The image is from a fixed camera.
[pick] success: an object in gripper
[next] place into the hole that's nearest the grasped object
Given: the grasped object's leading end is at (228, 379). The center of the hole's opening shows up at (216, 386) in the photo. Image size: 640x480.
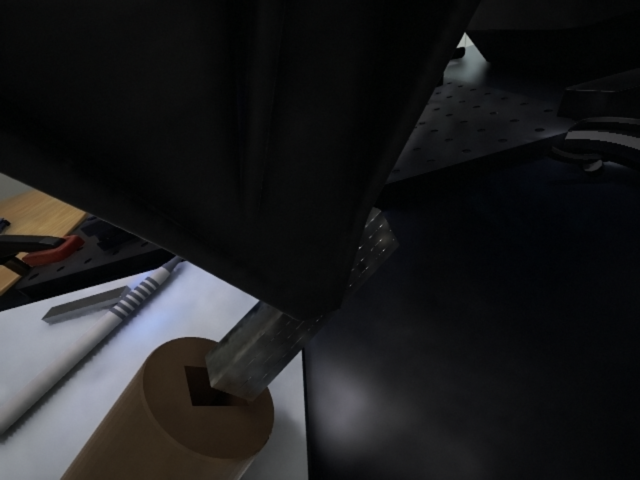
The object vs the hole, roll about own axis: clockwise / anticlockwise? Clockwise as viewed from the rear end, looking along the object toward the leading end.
Clockwise
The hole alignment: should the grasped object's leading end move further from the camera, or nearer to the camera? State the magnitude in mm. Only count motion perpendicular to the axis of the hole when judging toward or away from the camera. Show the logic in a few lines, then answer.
Leading end at (228, 379), hole at (216, 386)
Gap along the axis ≈ 4.3 mm
Pushed straight in, it lands at (218, 393)
Its miss has a component of 4.8 px nearer to the camera
Scale that way ≈ 2.8 px/mm
Offset = 4.8 / 2.8 = 1.7 mm
=> Further, 1.7 mm
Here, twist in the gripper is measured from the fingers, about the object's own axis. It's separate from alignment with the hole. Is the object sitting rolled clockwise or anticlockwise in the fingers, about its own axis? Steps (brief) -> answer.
Across its leading end, its midline runs from (206, 372) to (247, 386)
Square in the fingers, that would run from (206, 373) to (246, 385)
So it's rolled about 2° clockwise
=> Clockwise
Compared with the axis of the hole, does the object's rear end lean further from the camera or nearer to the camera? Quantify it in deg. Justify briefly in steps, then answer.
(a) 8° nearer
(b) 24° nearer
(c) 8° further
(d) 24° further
If it were straight, the object would be seen about 55° from end-on
It's seen about 63° from end-on
Its rear end leans 63 - 55 = 8° further from the camera, so its leading end points nearer to the camera
=> c
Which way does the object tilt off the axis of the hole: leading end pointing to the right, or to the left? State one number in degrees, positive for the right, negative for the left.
-8
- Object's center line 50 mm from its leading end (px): (360, 242)
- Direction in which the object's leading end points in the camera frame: [-0.70, 0.71, -0.10]
